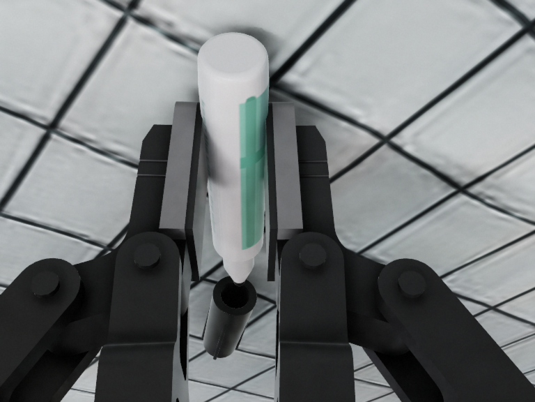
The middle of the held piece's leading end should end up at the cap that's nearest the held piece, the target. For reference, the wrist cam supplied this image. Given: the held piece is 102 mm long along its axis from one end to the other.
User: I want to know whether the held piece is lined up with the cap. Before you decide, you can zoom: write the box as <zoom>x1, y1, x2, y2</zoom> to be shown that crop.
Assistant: <zoom>190, 210, 300, 320</zoom>
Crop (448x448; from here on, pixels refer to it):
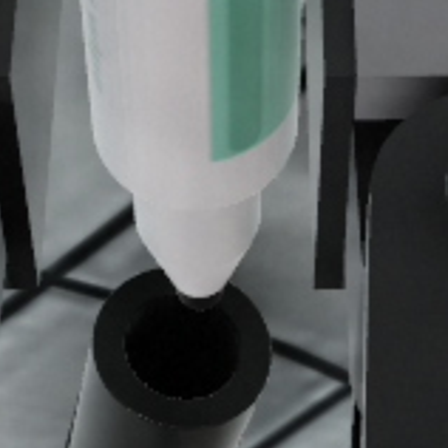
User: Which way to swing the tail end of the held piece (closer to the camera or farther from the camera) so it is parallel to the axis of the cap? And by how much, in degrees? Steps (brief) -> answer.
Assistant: Leading end at [200, 289]
30 mm back along its center line: [194, 103]
If it were straight, that would be at [262, 96]
The difference has a component of 24.7 px closer to the camera
At about 11.15 px/mm, that's 24.7 / 11.15 = 2.2 mm
Its tail end leans asin(2.2 / 30) = 4° that way, so its leading end points farther from the camera
Answer: 4° farther
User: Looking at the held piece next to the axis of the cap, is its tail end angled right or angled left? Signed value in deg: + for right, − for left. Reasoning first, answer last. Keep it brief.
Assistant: Leading end at [200, 289]
30 mm back along its center line: [194, 103]
If it were straight, that would be at [262, 96]
The difference has a component of 62.2 px left
At about 13.45 px/mm, that's 62.2 / 13.45 = 4.6 mm
Its tail end leans asin(4.6 / 30) = 9° that way, so its leading end points right
Answer: -9
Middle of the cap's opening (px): [183, 344]
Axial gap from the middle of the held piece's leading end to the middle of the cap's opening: 9.9 mm
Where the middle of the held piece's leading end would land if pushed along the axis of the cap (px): [182, 343]
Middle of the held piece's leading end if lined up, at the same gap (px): [200, 290]
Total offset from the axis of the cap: 0.1 mm
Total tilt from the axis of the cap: 10°
